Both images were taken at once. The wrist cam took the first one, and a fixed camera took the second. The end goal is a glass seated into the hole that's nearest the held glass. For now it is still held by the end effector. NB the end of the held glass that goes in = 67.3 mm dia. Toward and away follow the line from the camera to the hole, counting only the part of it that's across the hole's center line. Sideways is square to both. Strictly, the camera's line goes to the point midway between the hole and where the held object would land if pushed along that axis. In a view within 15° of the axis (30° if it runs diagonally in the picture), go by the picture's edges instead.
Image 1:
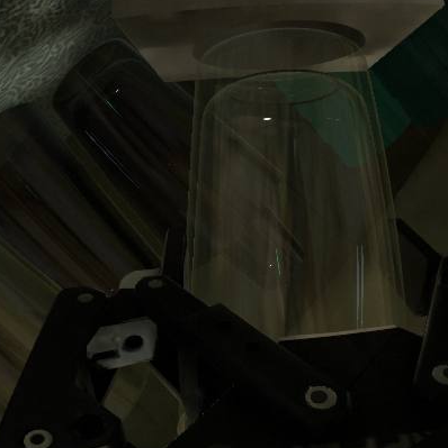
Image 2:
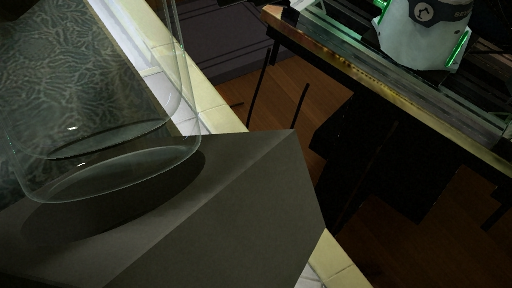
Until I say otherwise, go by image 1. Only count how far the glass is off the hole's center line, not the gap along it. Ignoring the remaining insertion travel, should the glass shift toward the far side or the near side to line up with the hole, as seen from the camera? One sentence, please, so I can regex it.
It should shift toward the far side.
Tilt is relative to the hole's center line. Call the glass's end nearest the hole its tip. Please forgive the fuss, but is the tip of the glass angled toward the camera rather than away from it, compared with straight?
No
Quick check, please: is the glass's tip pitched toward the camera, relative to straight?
No
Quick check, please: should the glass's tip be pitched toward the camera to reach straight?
Yes
